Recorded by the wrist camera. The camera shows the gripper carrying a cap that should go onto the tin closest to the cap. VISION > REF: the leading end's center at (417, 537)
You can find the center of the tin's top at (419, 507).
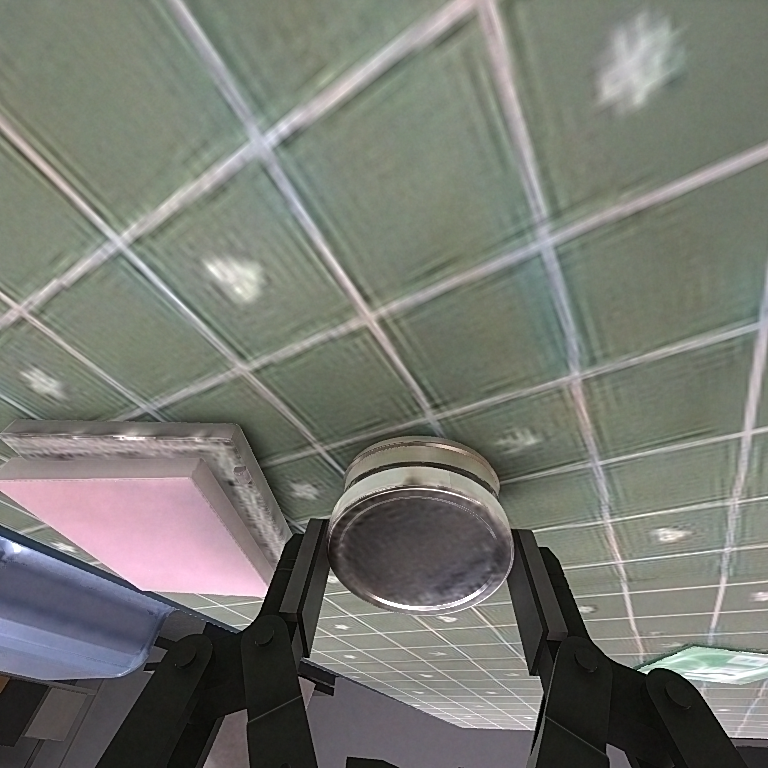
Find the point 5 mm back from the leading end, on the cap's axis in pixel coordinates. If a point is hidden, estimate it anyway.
(417, 548)
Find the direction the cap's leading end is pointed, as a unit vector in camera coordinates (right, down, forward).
[0.07, -0.44, 0.90]
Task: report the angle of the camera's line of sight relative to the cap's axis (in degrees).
48.3°
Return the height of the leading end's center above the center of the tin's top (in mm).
15 mm
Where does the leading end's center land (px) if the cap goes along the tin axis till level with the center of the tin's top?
(418, 500)
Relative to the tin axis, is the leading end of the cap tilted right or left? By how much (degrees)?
Left, 0.9°
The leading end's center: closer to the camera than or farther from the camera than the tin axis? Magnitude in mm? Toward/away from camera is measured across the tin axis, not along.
Closer, 5 mm
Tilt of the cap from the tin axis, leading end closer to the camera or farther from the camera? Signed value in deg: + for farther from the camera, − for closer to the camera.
16.4
